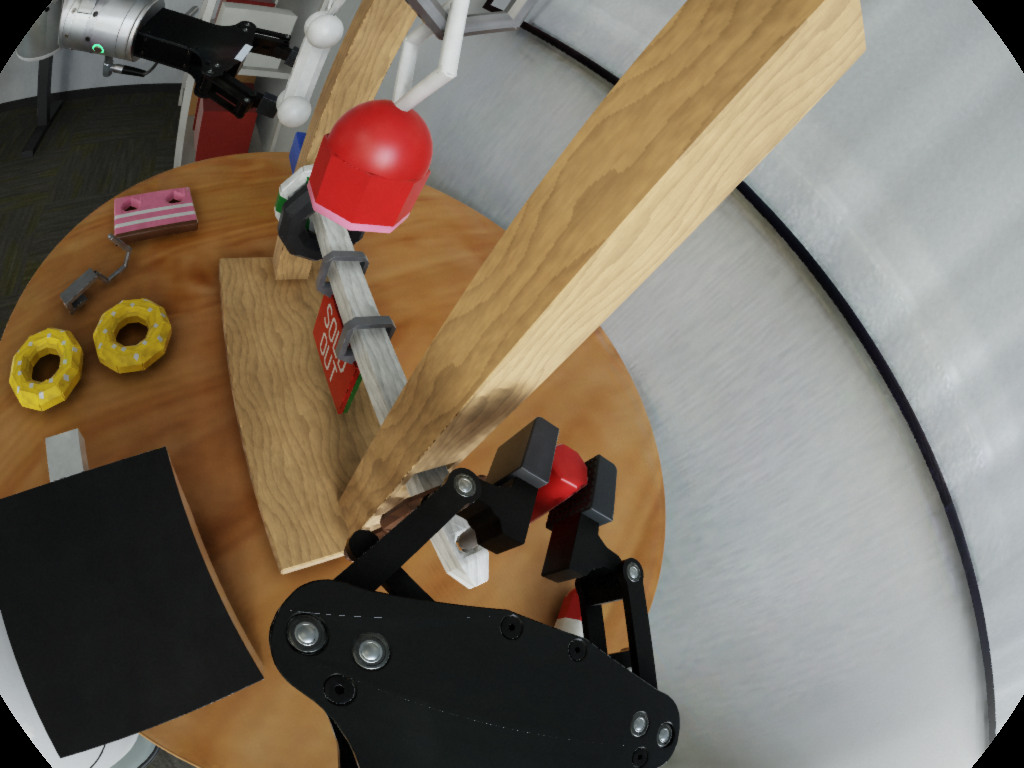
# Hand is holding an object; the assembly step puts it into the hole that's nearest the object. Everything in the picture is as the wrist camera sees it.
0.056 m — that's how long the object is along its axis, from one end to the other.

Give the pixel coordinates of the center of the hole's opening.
(466, 542)

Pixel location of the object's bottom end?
(461, 545)

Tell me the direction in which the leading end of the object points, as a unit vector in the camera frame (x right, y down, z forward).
[-0.58, 0.62, 0.53]

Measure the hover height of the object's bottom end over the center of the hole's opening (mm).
3.5

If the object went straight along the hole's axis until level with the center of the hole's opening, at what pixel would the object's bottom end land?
(457, 547)

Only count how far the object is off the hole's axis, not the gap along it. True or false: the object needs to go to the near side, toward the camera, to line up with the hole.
False

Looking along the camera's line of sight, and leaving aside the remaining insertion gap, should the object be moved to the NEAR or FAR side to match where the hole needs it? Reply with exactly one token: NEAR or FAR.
FAR

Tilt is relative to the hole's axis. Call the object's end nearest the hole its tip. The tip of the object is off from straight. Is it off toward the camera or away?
toward

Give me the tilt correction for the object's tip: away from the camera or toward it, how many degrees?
Away from the camera, 7.6°

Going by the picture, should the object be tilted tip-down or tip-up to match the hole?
tip-up

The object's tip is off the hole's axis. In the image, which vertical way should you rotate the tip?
Up
